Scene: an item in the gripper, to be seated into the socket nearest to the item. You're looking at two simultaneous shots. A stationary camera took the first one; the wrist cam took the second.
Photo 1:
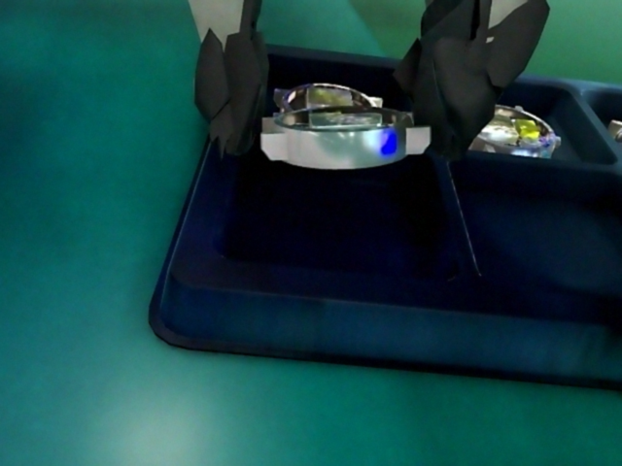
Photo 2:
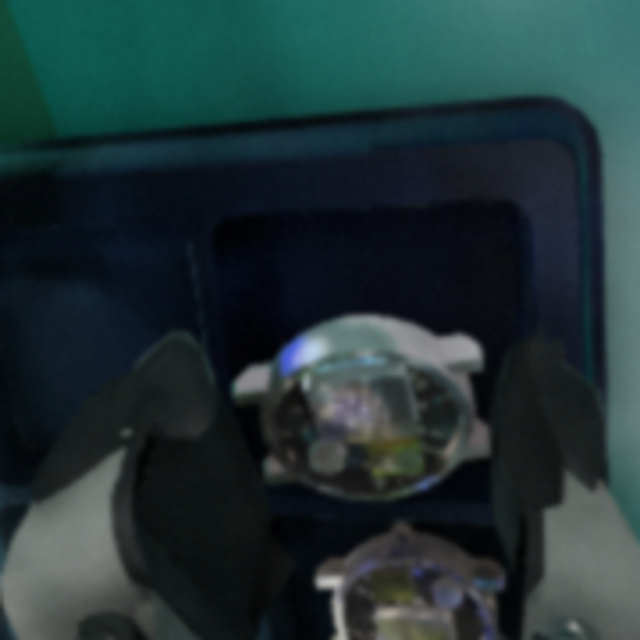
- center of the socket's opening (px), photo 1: (337, 196)
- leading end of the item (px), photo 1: (342, 154)
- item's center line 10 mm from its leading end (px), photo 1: (341, 116)
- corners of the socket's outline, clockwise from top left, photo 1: (242, 131), (430, 152), (462, 282), (210, 257)
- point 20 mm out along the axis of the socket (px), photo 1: (347, 134)
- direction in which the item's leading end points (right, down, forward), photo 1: [0.03, 0.93, 0.36]
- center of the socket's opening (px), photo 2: (374, 361)
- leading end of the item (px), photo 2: (366, 390)
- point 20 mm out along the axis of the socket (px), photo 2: (358, 411)
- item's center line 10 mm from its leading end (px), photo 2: (367, 431)
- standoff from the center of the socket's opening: 14.7 mm
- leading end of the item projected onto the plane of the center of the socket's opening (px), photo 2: (377, 355)
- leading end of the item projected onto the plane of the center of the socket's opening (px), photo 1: (335, 199)
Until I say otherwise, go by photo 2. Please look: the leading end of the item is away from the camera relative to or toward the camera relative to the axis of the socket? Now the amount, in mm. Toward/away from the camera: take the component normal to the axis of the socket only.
1.4 mm toward
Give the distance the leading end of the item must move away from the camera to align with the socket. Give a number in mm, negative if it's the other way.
+1.4
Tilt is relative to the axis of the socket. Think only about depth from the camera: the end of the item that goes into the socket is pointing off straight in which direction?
Toward the camera
